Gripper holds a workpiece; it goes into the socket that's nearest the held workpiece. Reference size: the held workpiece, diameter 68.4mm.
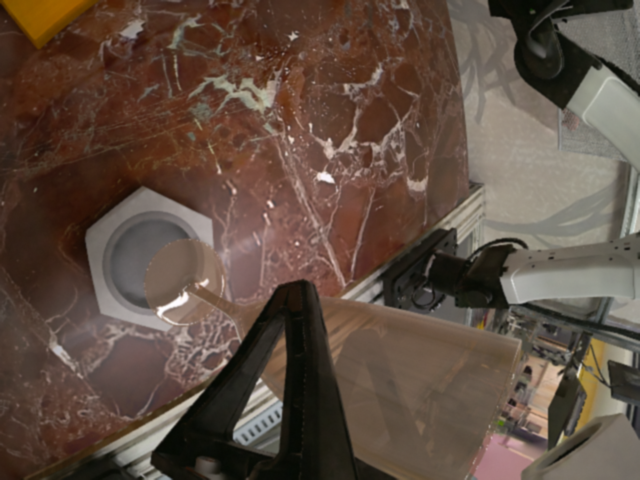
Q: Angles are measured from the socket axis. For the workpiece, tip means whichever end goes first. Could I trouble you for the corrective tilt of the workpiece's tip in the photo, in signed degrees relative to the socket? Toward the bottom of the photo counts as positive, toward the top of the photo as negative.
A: -5°

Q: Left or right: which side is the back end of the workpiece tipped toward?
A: Right

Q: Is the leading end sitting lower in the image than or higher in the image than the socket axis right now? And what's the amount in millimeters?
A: lower, 17 mm

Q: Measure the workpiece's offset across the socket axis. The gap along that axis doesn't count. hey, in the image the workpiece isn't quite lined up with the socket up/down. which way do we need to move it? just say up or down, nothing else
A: up

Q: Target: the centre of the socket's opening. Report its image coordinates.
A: [154, 265]

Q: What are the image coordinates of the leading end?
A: [186, 283]

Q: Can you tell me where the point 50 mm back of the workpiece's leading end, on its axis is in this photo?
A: [215, 300]

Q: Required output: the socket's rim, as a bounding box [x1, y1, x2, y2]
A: [109, 219, 197, 309]

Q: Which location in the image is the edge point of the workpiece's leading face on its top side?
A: [178, 239]

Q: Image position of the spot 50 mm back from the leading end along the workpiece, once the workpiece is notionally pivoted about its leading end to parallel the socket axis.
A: [209, 309]

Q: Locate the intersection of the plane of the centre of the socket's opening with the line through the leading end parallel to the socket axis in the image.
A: [184, 280]
